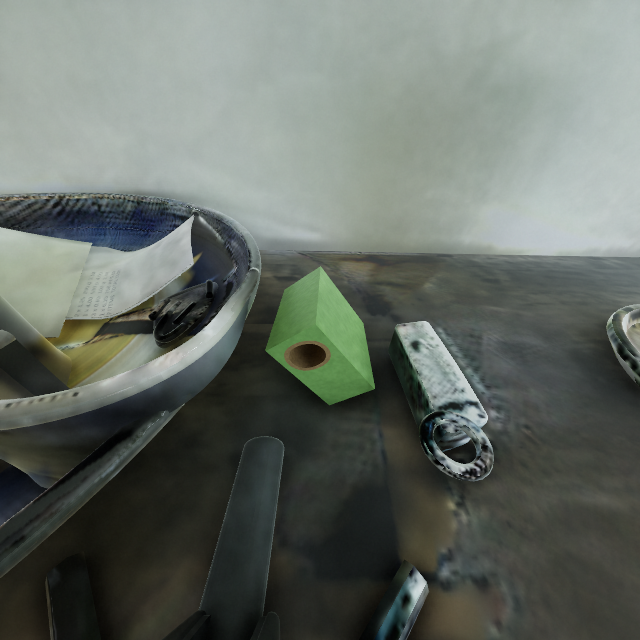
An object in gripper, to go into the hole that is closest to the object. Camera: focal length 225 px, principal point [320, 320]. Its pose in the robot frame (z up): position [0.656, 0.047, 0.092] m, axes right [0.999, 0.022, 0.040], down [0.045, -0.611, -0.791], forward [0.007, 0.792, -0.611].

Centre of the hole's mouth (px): [307, 356]
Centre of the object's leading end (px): [265, 441]
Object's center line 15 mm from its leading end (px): [251, 510]
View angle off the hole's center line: 47.1°
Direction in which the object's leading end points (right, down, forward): [0.03, -0.64, 0.77]
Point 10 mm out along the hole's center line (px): [304, 378]
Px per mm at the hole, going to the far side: 1.9
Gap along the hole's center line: 28.1 mm
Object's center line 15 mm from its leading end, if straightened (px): [250, 509]
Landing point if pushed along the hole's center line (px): [282, 365]

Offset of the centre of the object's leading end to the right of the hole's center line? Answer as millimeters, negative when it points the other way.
-8.6

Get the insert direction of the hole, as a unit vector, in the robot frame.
[0.02, 1.00, 0.00]

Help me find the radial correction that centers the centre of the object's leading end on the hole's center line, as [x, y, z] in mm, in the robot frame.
[9.4, -0.1, 5.5]

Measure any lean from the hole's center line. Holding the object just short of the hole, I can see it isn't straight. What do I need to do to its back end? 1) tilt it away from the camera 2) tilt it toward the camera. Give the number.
2

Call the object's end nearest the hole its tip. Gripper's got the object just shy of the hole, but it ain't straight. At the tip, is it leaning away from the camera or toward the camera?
Toward

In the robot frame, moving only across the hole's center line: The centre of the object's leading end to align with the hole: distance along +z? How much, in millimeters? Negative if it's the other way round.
5.5

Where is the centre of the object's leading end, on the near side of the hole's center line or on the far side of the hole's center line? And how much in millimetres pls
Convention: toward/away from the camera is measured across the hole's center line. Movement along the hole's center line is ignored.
6.8 mm to the far side

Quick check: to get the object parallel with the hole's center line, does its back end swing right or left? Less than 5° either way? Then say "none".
none

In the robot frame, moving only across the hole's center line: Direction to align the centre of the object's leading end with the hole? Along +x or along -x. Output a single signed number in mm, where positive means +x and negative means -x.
9.4
